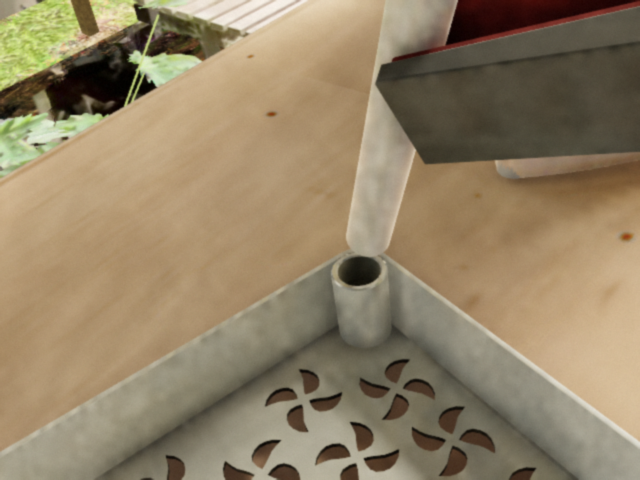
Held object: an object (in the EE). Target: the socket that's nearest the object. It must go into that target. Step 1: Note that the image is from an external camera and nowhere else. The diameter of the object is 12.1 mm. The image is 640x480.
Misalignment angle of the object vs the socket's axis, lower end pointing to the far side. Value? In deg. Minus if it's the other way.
21
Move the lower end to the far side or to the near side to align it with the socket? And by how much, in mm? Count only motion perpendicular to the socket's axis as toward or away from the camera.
Near side, 1 mm
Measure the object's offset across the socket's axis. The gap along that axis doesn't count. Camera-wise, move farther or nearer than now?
Nearer
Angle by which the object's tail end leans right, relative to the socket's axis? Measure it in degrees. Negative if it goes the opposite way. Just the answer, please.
9
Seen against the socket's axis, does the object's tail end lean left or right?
Right
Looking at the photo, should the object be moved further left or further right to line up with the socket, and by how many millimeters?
Further left, 3 mm
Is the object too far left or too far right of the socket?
right
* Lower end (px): [367, 238]
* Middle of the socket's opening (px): [359, 269]
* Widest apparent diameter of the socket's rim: 43 px
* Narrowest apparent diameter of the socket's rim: 29 px
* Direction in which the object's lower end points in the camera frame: [-0.05, 0.49, 0.87]
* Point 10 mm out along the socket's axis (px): [356, 243]
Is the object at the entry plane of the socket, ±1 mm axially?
No
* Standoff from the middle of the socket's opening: 10 mm
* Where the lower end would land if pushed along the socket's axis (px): [370, 265]
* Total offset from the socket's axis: 4 mm
